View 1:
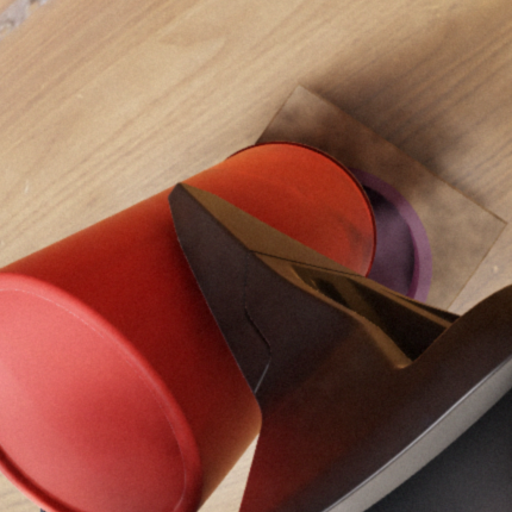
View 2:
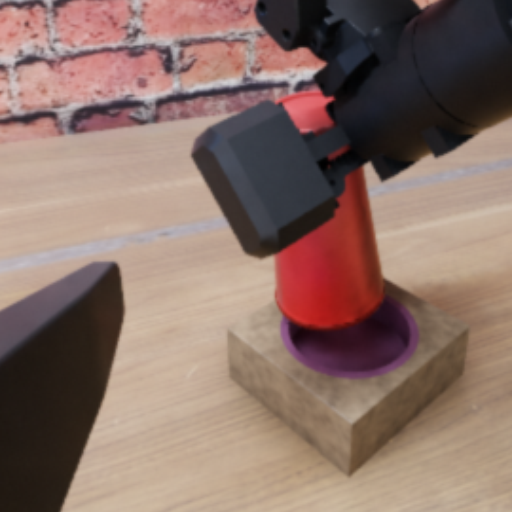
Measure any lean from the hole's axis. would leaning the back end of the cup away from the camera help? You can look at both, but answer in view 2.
yes
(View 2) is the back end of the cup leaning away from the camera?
no
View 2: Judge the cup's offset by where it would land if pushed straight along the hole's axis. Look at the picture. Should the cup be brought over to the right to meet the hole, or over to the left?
right
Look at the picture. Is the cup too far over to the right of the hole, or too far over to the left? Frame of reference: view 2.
left
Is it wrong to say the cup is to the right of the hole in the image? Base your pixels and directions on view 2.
Yes
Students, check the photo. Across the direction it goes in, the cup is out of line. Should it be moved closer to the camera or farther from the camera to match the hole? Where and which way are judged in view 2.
Closer
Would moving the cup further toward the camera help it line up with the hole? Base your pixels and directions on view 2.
Yes
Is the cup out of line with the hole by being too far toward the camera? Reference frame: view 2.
No
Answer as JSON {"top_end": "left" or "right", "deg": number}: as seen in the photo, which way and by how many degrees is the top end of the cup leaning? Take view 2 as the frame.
{"top_end": "left", "deg": 7}
